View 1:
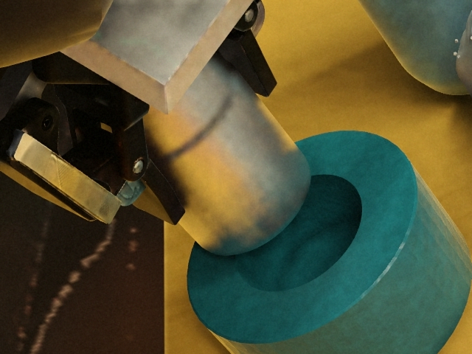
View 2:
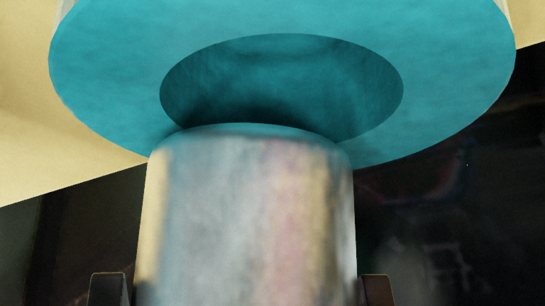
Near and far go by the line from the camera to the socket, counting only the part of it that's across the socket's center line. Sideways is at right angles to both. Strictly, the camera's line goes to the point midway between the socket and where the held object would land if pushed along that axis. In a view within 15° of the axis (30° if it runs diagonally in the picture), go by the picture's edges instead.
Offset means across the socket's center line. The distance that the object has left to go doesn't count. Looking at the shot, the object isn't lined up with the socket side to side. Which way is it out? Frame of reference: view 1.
Left
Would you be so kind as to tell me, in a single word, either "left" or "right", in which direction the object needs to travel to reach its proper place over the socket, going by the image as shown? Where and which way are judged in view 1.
right
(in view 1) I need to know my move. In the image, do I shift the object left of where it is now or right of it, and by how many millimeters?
Right of it, 5.6 mm
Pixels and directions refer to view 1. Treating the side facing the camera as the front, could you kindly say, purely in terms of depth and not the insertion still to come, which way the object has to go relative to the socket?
Toward the front
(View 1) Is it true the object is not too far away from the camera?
No
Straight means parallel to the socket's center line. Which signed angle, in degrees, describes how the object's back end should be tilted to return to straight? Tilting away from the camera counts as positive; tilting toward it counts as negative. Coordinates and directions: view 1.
-5°
